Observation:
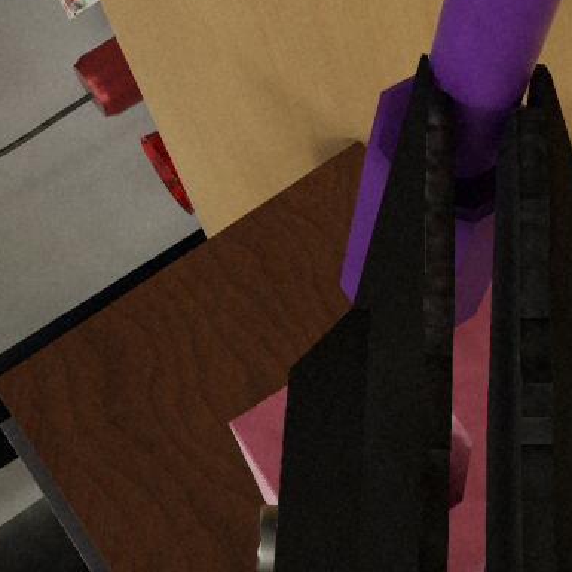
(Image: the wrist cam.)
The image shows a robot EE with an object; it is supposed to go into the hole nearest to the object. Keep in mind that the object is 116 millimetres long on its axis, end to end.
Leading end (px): (412, 277)
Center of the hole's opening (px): (394, 458)
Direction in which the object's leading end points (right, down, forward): [-0.17, 0.46, 0.87]
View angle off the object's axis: 23°
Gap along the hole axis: 31 mm
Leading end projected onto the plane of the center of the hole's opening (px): (422, 367)
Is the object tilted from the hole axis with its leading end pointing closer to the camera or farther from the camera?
Farther
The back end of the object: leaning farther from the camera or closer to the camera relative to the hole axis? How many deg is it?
Closer, 5°
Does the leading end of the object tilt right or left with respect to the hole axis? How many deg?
Left, 9°
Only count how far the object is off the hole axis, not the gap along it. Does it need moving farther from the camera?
No.
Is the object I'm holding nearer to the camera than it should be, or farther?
It's farther than it should be.
